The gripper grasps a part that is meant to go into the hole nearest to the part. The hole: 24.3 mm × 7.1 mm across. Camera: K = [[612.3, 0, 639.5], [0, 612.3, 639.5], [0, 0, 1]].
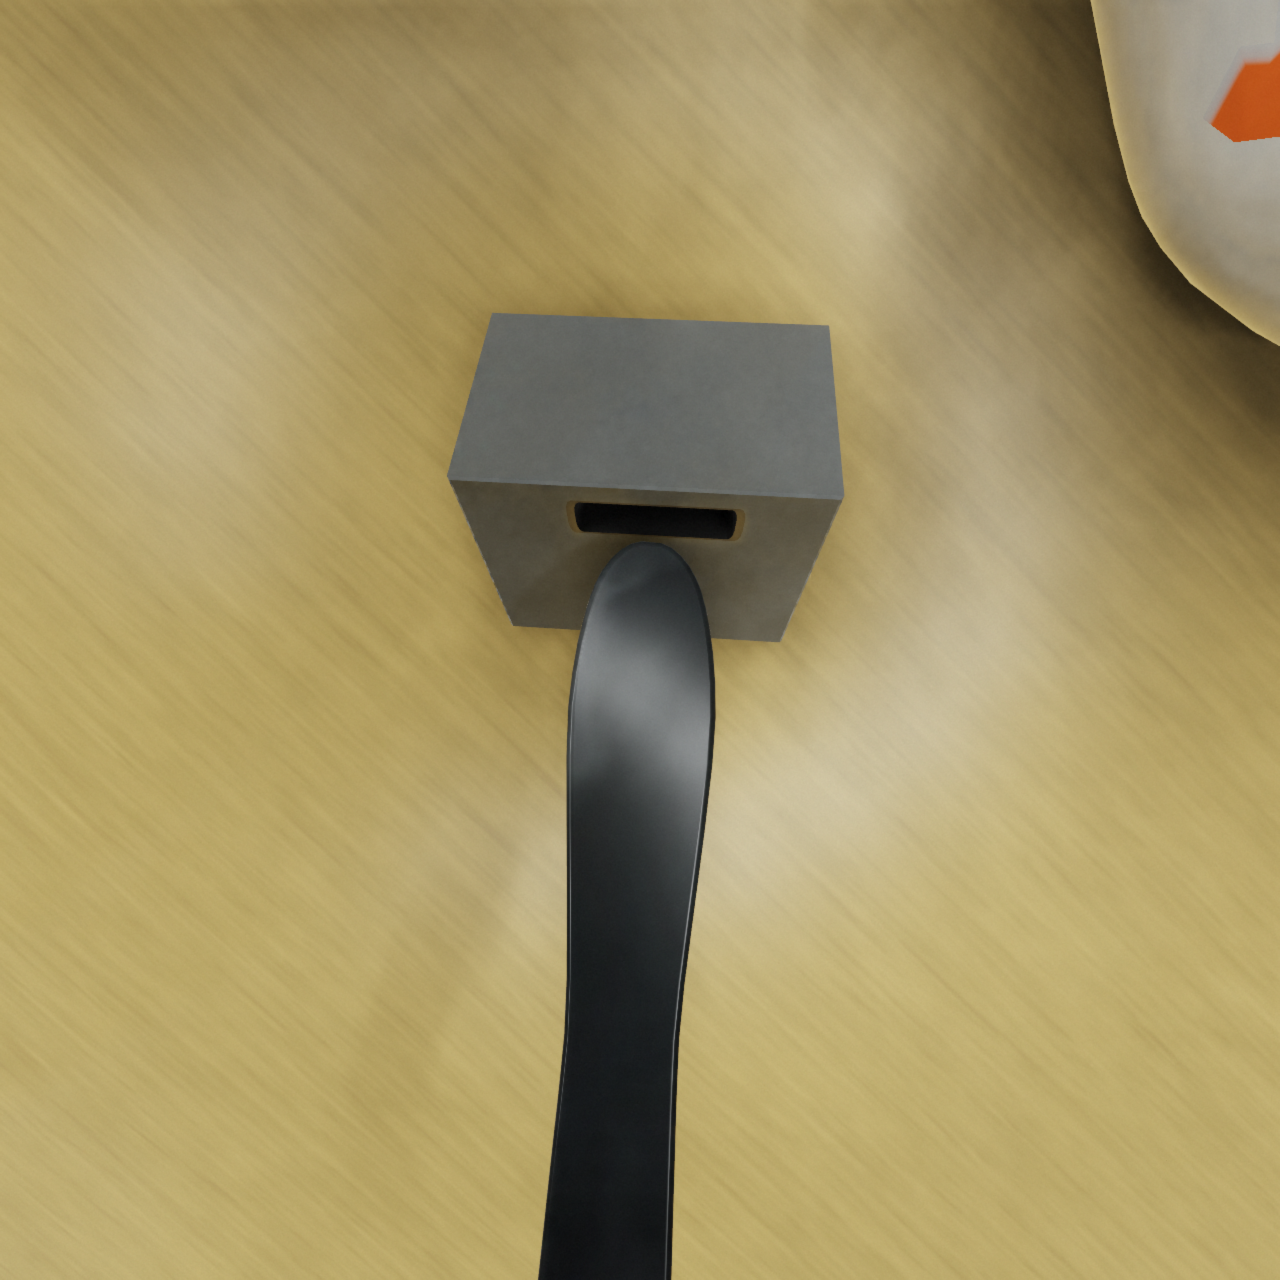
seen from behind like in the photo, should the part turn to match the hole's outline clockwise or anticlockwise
anticlockwise
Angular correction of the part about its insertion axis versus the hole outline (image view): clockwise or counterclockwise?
counterclockwise
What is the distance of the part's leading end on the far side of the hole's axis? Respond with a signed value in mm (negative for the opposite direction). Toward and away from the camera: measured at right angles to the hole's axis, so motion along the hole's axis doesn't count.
-0.5
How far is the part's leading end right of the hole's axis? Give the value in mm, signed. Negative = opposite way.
-0.3
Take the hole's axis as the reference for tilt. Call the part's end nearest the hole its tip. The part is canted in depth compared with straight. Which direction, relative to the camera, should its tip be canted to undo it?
Away from the camera
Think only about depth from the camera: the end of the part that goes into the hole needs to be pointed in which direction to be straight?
Away from the camera
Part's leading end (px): (651, 543)
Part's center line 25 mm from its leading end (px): (640, 711)
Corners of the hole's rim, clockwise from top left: (572, 502), (738, 510), (732, 539), (577, 531)
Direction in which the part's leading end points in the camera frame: [0.06, -0.95, 0.29]
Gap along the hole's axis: 4.5 mm
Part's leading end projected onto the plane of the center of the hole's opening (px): (653, 519)
